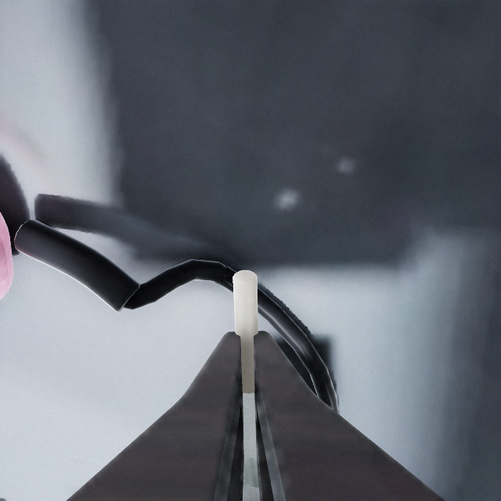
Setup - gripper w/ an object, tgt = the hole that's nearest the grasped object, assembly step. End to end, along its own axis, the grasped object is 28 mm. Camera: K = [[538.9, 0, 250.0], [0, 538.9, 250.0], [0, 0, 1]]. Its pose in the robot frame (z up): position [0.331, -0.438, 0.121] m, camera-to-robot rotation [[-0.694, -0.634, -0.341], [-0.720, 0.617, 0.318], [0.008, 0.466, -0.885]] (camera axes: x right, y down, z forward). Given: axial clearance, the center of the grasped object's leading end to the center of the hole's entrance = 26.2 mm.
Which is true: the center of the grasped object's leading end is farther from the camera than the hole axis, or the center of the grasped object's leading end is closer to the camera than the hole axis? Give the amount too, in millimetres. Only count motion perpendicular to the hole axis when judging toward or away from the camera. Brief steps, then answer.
Leading end at (248, 387), hole at (259, 471)
Gap along the axis ≈ 26.2 mm
Pushed straight in, it lands at (257, 472)
Its miss has a component of 0.9 px closer to the camera
Scale that way ≈ 3.49 px/mm
Offset = 0.9 / 3.49 = 0.3 mm
Answer: Closer, 0.3 mm
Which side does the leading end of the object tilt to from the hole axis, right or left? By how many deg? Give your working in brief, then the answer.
Leading end at (248, 387)
20 mm back along its center line: (246, 309)
If it were straight, that would be at (240, 310)
The difference has a component of 5.4 px right
At about 5.08 px/mm, that's 5.4 / 5.08 = 1.1 mm
Its tail end leans asin(1.1 / 20) = 3° that way, so its leading end points left
Answer: Left, 3 degrees
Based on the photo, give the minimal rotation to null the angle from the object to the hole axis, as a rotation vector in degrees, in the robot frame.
[0, 0, 3]
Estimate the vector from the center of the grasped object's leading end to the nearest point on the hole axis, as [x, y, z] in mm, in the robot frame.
[-0.4, -0.5, -0.3]
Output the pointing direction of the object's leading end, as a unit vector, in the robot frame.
[-0.74, 0.68, 0.00]
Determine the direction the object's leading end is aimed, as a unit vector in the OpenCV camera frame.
[0.02, 0.88, 0.47]
